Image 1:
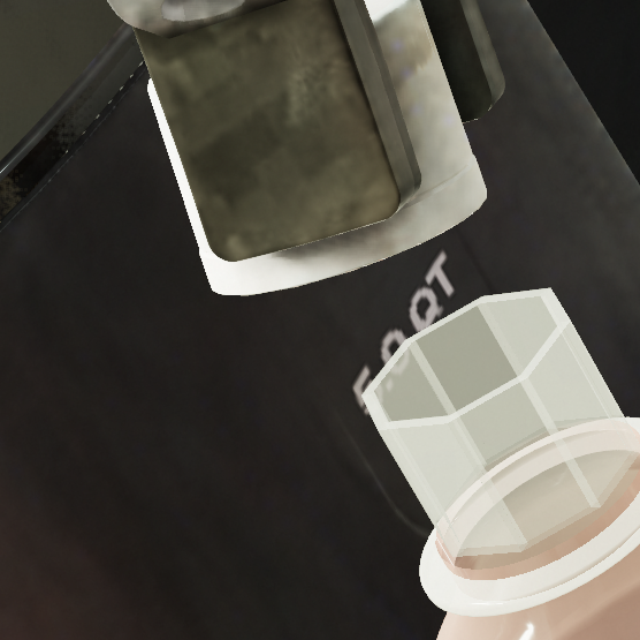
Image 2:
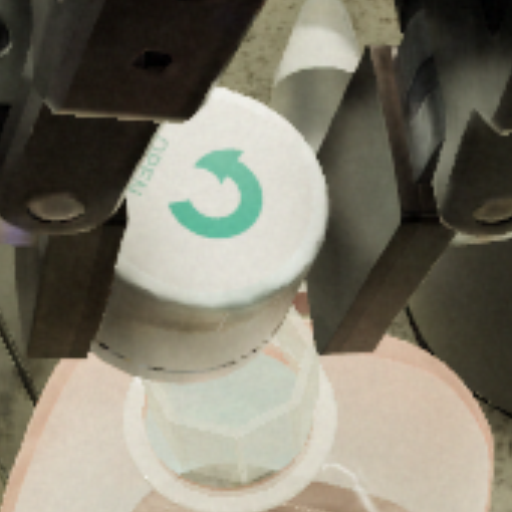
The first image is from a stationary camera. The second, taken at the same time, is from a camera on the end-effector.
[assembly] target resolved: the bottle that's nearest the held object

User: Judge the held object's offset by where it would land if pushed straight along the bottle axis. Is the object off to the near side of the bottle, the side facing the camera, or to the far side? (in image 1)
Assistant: near

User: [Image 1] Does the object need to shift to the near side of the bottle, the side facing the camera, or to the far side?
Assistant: far

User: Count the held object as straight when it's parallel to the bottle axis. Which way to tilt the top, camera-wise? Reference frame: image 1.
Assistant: Toward the camera.

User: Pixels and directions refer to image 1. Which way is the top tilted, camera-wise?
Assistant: Away from the camera.

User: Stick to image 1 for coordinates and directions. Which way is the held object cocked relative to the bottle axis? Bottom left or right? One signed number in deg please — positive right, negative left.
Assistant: -10.8

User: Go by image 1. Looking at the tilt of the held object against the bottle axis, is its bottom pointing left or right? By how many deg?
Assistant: 10.8° left
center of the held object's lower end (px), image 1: (349, 241)
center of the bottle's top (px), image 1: (465, 357)
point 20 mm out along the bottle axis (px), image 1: (379, 207)
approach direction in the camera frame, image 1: [0.43, 0.79, 0.43]
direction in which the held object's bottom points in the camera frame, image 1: [0.30, 0.93, 0.23]
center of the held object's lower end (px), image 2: (170, 274)
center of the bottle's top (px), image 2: (228, 354)
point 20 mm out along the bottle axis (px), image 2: (216, 285)
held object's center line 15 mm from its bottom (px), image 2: (190, 220)
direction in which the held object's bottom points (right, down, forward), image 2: [-0.02, 0.32, 0.95]
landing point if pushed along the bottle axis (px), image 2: (186, 344)
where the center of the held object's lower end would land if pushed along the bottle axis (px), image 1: (437, 393)

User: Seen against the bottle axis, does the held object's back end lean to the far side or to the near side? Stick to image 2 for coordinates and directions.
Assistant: near side

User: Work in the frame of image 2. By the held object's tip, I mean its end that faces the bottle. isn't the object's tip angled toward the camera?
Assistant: no

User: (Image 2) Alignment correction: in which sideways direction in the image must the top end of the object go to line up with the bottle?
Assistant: Left

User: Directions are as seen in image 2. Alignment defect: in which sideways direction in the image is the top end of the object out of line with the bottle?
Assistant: Right
